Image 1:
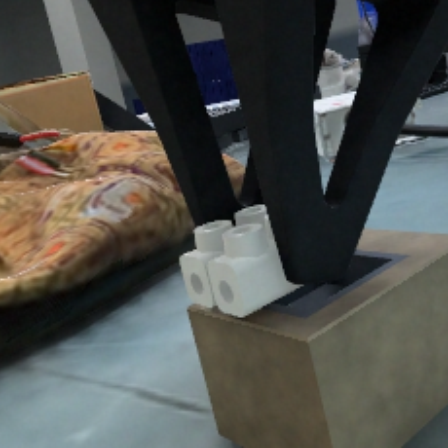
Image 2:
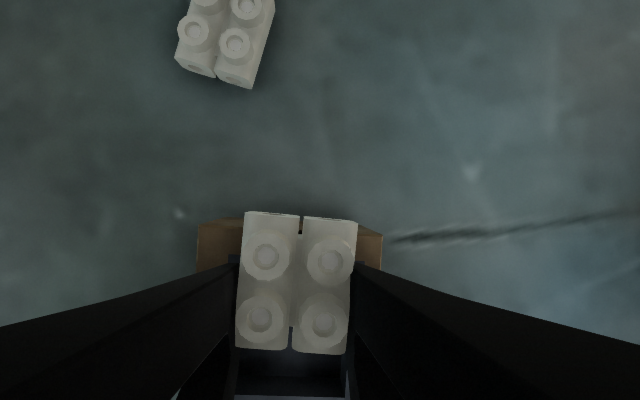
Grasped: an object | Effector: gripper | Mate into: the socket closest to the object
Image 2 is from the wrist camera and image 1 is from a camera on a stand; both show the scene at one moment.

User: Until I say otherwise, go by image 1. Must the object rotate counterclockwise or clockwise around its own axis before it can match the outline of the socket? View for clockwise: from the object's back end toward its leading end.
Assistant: counterclockwise

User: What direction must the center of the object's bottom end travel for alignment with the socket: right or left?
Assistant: right

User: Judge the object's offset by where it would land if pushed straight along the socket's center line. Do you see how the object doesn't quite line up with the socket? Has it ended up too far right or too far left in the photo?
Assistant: It's ended up too far left.

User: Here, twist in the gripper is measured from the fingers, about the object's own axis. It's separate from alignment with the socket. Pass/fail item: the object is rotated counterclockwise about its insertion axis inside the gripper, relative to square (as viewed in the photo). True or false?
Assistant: False

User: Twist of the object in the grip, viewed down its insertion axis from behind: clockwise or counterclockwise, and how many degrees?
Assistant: Clockwise 5°

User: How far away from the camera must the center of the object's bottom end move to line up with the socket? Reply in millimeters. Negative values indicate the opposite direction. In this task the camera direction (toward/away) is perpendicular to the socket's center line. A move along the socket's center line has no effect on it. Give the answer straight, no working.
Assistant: 8.5

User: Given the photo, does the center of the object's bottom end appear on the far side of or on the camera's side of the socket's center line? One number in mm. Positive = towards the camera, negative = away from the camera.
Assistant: 8.5
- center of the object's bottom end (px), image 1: [263, 286]
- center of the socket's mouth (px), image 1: [313, 276]
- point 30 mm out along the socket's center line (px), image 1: [283, 146]
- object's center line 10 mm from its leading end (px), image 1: [252, 240]
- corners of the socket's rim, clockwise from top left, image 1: [233, 294], [318, 250], [393, 259], [307, 310]
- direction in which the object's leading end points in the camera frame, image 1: [0.21, 0.97, 0.13]
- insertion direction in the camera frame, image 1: [0.22, 0.97, 0.12]
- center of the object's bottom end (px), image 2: [296, 272]
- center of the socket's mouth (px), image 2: [292, 333]
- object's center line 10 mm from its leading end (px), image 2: [295, 284]
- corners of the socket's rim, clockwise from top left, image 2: [239, 267], [352, 273], [344, 397], [231, 394]
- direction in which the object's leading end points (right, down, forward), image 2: [-0.05, -0.01, 1.00]
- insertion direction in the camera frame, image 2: [-0.06, -0.01, 1.00]
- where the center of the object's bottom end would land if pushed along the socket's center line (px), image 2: [296, 269]
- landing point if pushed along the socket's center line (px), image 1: [267, 302]

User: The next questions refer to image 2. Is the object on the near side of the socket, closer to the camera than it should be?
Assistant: Yes

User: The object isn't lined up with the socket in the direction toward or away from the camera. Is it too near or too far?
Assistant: Too near
